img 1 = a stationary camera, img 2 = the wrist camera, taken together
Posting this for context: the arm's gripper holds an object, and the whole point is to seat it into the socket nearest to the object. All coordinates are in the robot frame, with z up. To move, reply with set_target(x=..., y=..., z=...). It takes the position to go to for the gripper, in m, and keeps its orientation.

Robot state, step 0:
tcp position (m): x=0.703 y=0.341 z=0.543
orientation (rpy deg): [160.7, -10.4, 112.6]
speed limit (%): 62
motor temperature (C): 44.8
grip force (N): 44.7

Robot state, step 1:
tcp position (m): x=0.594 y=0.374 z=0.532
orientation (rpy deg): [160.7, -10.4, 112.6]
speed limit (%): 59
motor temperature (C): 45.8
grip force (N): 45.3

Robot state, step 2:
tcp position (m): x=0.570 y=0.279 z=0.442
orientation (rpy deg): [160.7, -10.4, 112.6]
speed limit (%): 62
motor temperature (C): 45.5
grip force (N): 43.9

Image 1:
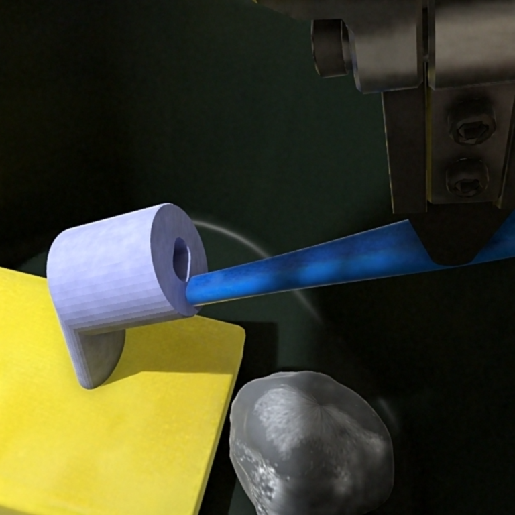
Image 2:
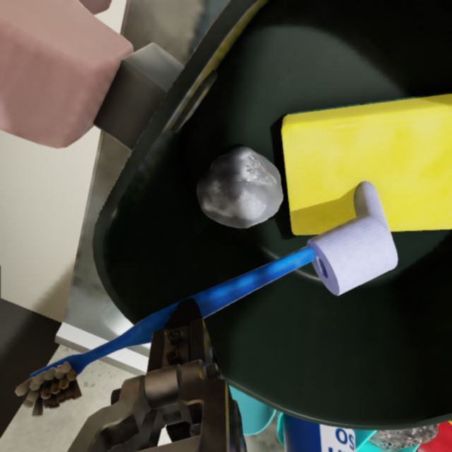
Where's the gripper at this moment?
x=0.570 y=0.279 z=0.442
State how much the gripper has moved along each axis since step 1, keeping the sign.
x=-0.024 y=-0.095 z=-0.090
